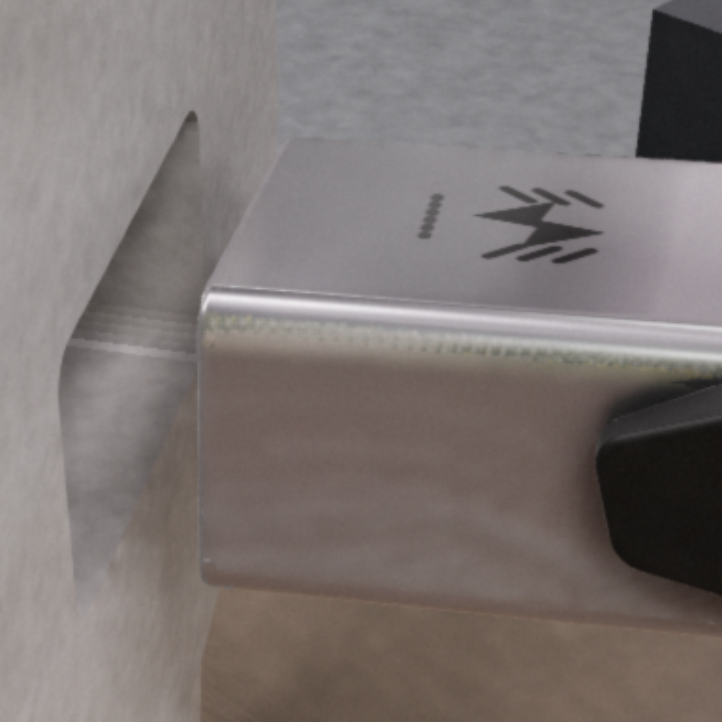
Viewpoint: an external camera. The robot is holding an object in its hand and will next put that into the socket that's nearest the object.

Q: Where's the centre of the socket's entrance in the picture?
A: [140, 355]

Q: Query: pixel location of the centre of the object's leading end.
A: [243, 349]

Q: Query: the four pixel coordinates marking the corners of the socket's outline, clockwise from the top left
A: [197, 95], [206, 347], [79, 634], [55, 365]

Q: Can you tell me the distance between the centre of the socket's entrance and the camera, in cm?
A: 19.8 cm

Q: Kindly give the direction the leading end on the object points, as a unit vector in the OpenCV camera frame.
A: [-0.98, -0.10, 0.19]

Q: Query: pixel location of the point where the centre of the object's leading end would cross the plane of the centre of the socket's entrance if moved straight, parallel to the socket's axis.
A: [135, 335]

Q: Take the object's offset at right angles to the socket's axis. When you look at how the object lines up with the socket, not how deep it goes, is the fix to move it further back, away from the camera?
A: Yes

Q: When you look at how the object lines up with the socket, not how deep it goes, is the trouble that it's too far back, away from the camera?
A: No

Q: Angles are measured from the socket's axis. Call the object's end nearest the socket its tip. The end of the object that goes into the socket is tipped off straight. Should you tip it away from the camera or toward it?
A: away

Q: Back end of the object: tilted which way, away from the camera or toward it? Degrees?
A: Away from the camera, 2°

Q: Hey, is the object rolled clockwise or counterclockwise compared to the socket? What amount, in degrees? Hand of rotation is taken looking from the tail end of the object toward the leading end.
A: Clockwise, 11°

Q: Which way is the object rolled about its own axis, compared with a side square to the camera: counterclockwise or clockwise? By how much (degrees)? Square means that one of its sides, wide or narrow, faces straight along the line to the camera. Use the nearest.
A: Counterclockwise, 25°
